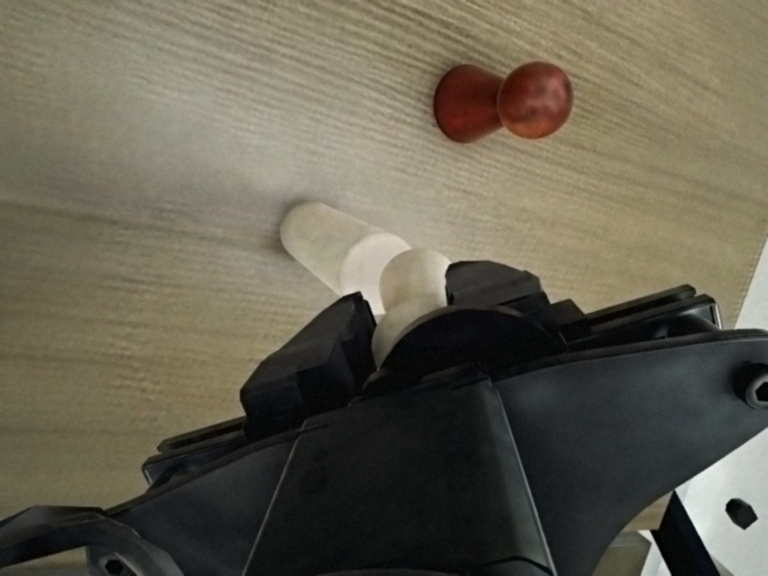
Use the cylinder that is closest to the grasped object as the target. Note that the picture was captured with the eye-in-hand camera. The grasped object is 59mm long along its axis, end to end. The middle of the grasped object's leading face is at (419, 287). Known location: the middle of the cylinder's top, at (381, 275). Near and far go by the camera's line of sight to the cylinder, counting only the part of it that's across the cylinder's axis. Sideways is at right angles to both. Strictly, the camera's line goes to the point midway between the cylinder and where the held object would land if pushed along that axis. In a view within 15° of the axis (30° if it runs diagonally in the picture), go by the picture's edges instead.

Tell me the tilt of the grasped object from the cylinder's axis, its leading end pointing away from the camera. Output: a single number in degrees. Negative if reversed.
23
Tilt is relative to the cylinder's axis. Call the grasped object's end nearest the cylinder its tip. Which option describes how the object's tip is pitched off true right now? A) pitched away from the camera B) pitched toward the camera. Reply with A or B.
A
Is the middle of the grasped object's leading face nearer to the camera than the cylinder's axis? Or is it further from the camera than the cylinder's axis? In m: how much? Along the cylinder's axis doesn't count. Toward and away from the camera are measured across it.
Nearer, 0.002 m
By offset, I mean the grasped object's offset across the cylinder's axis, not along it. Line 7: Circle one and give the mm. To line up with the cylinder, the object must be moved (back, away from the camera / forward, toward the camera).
Back, away from the camera, 2 mm
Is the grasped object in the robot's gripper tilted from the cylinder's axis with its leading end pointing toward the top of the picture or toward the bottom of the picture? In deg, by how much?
Up, 14°
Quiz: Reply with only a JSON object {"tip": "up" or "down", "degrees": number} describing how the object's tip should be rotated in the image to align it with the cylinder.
{"tip": "down", "degrees": 14}
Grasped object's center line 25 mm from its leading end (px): (419, 313)
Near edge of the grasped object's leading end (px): (387, 263)
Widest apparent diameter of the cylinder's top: 84 px
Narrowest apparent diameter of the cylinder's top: 74 px
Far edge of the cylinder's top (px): (412, 294)
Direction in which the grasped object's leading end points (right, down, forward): [0.06, -0.27, 0.96]
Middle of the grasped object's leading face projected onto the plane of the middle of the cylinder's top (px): (382, 265)
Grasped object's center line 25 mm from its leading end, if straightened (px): (462, 311)
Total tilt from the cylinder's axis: 27°
